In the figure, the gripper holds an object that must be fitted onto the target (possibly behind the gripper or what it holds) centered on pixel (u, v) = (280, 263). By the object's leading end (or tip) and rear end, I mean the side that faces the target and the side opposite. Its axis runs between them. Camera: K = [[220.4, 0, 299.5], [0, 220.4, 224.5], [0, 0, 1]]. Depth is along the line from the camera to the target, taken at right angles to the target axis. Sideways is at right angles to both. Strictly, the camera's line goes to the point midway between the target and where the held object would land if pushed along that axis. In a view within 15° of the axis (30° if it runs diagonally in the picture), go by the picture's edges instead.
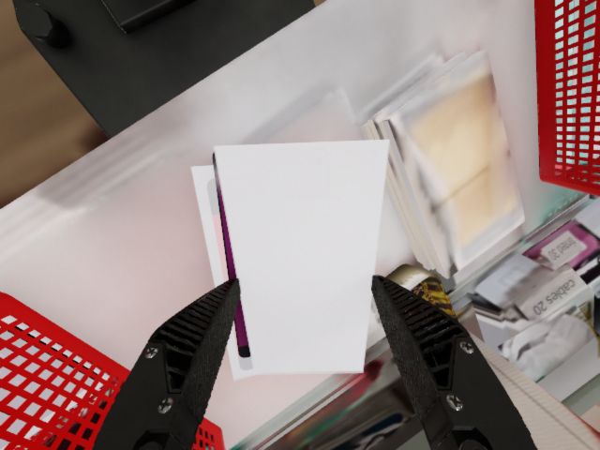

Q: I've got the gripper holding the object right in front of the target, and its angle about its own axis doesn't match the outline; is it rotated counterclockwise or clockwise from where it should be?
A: It's rotated 2° counterclockwise from where it should be.
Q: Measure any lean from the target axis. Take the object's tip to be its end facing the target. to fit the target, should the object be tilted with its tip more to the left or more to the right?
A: left
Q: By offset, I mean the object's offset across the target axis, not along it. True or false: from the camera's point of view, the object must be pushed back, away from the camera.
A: False
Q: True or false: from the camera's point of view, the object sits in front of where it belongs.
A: False
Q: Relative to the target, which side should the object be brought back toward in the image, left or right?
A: Left
